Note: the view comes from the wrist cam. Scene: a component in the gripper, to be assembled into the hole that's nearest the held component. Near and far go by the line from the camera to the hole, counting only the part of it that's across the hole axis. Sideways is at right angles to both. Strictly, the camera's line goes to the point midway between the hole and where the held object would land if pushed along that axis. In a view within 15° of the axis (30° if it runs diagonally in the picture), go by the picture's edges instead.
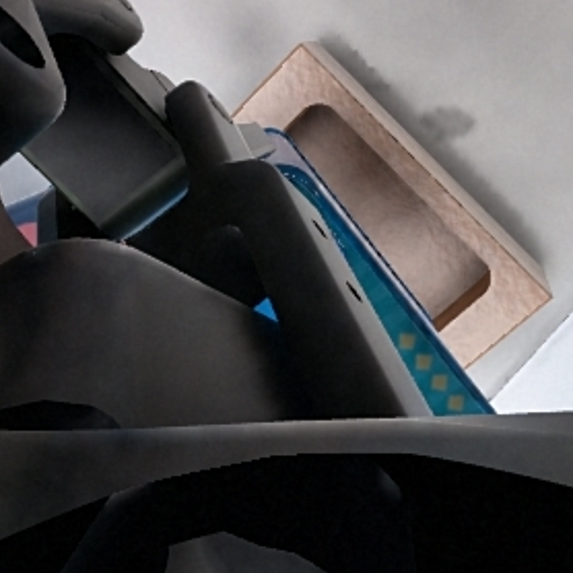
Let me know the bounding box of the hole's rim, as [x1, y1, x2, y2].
[242, 93, 501, 350]
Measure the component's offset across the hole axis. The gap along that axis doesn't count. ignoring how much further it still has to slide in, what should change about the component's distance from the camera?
make it closer
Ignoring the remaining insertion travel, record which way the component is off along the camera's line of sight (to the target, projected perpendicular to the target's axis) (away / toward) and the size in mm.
Away, 7.9 mm
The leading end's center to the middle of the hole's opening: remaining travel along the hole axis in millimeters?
34.0 mm
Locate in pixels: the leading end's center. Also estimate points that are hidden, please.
(313, 260)
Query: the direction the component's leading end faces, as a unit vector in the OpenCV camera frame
[-0.07, -0.06, 1.00]
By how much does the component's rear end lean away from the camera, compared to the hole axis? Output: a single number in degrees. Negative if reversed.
-11
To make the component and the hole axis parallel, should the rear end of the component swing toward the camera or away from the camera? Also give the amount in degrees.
11 degrees away
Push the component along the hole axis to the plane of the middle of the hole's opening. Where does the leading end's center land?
(333, 228)
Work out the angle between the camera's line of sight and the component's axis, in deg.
15
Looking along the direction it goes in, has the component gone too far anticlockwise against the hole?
No
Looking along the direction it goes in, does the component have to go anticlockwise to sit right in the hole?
Yes
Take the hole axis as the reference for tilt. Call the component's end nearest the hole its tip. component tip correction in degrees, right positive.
12
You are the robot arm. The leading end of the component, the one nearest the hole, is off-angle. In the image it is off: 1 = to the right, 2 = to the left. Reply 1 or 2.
2
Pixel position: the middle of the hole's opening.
(368, 223)
